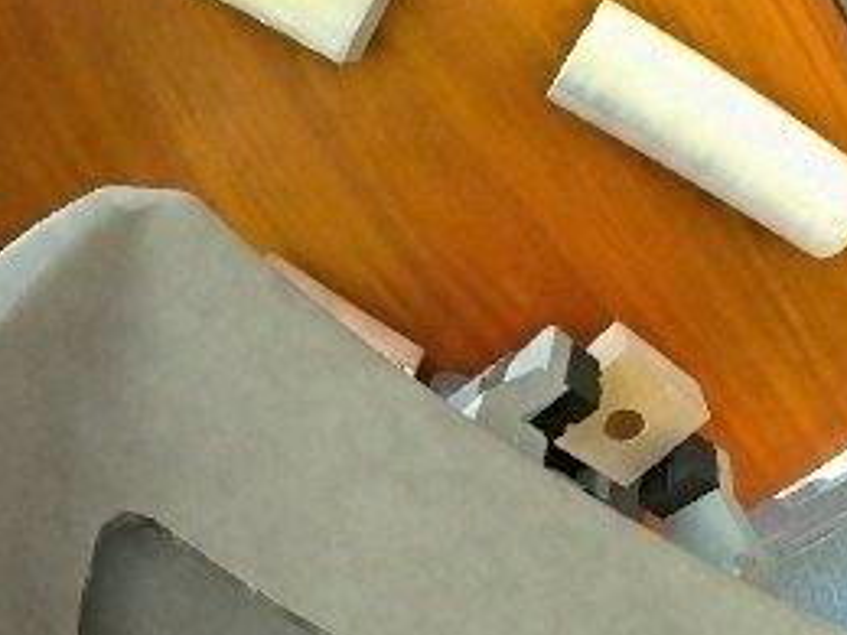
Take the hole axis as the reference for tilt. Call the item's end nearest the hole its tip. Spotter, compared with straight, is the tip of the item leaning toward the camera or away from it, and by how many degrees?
Toward the camera, 17°
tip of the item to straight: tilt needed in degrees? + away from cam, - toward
+17°
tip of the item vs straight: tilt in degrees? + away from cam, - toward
-17°
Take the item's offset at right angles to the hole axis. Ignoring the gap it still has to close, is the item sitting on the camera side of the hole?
Yes
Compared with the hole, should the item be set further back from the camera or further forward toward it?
Further back
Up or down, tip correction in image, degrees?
Up 13°
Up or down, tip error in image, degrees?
Down 13°
